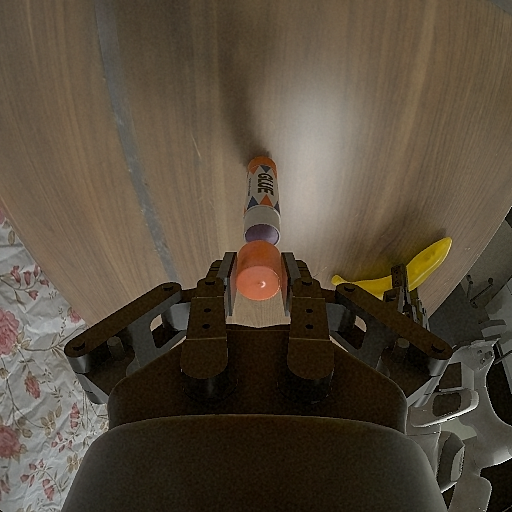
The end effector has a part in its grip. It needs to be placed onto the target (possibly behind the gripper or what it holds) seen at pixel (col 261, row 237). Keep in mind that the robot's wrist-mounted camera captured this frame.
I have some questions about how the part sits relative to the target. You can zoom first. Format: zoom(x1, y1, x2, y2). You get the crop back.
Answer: zoom(210, 200, 320, 310)
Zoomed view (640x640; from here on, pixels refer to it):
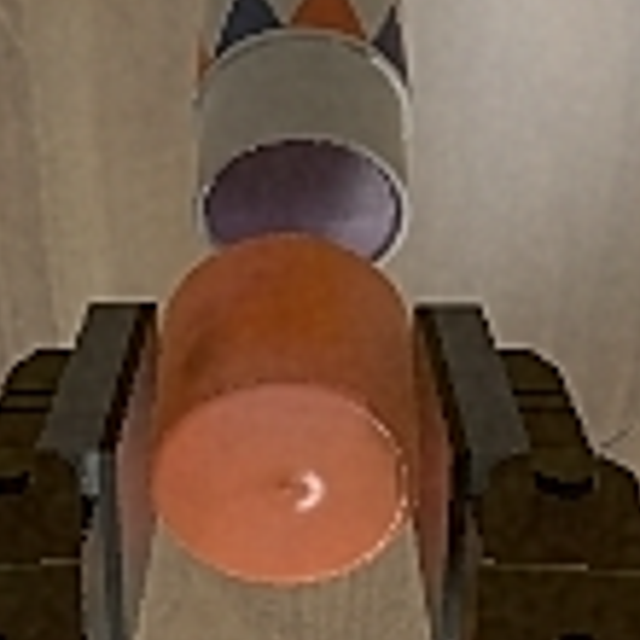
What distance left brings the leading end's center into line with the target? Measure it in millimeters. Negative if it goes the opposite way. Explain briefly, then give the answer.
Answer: Leading end at [286, 342], target at [301, 216]
Gap along the axis ≈ 16.5 mm
Pushed straight on, it lands at [288, 236]
Its miss has a component of 13.3 px left
Scale that way ≈ 8.71 px/mm
Offset = 13.3 / 8.71 = 1.5 mm
Answer: -1.5
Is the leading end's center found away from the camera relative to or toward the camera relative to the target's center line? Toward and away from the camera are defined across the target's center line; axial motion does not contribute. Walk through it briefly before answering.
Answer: Leading end at [286, 342], target at [301, 216]
Gap along the axis ≈ 16.5 mm
Pushed straight on, it lands at [288, 236]
Its miss has a component of 19.8 px away from the camera
Scale that way ≈ 6.32 px/mm
Offset = 19.8 / 6.32 = 3.1 mm
Answer: away
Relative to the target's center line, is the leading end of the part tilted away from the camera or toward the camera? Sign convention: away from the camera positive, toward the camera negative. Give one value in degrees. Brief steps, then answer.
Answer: If it were straight, the part would be seen about 48° from end-on
It's seen about 34° from end-on
Its tail end leans 48 - 34 = 14° toward the camera, so its leading end points away from the camera
Answer: +14
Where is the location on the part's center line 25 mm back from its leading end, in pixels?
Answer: [283, 490]
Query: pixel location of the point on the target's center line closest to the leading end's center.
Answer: [301, 322]
